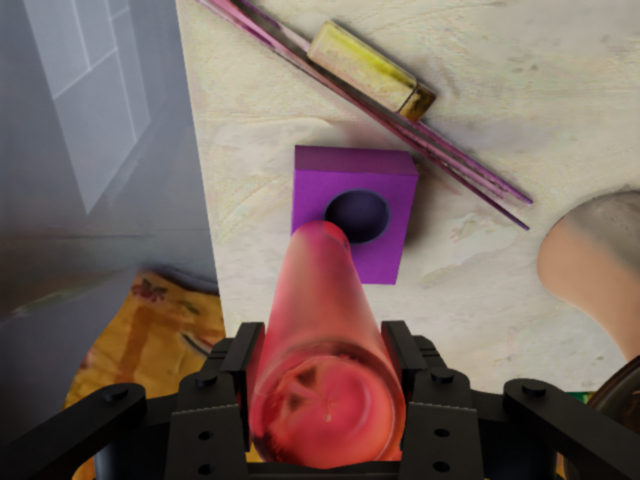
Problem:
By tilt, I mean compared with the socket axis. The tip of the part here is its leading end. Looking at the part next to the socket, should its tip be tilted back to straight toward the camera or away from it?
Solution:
Its tip should be tilted back toward the camera.

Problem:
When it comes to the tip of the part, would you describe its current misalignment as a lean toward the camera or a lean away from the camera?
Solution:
Away

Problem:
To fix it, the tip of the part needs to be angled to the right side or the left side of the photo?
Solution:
It needs to be angled to the right side.

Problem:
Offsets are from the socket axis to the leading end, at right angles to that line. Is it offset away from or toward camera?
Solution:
Away

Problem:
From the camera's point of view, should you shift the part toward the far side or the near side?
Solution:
The near side

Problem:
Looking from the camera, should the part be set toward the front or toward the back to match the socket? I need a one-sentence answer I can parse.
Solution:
It should be set toward the front.

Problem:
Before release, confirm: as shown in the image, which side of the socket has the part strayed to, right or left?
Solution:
Left
